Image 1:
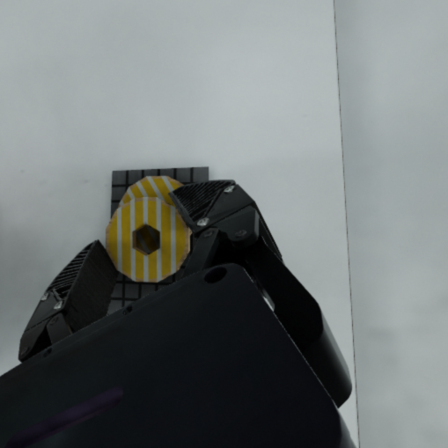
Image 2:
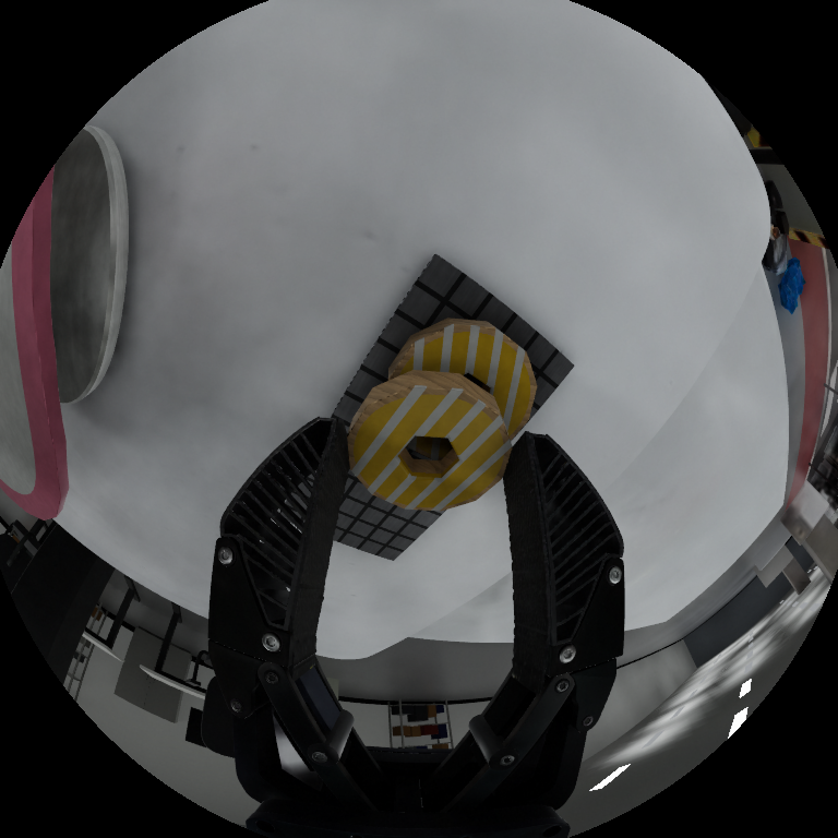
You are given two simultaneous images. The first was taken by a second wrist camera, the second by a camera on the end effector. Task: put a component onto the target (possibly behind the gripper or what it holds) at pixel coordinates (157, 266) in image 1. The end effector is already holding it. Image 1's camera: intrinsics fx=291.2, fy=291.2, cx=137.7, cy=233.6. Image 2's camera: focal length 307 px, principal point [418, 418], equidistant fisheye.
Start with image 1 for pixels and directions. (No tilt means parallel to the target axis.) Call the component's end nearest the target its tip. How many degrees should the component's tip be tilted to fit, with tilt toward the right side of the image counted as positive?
-2°
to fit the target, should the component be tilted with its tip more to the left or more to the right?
left
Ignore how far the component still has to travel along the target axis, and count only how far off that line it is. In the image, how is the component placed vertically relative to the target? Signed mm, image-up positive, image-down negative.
+18.2 mm
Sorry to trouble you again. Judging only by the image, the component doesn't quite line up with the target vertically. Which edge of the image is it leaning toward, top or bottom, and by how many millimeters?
Top, 18.2 mm
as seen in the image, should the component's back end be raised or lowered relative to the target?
it should be raised.
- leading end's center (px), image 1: [149, 239]
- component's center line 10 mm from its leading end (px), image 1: [146, 239]
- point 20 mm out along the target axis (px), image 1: [152, 266]
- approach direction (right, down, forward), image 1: [0.20, 0.11, 0.97]
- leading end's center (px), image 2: [428, 439]
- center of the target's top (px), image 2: [407, 454]
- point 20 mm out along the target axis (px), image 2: [410, 485]
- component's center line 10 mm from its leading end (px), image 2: [428, 458]
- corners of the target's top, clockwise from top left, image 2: [435, 252], [575, 366], [393, 561], [277, 517]
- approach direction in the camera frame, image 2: [-0.08, -0.49, 0.87]
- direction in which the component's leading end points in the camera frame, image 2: [0.03, -0.57, 0.82]
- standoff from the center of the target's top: 14.7 mm
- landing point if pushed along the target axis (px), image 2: [424, 419]
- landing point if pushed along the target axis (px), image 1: [152, 241]
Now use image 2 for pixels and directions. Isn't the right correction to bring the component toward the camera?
No
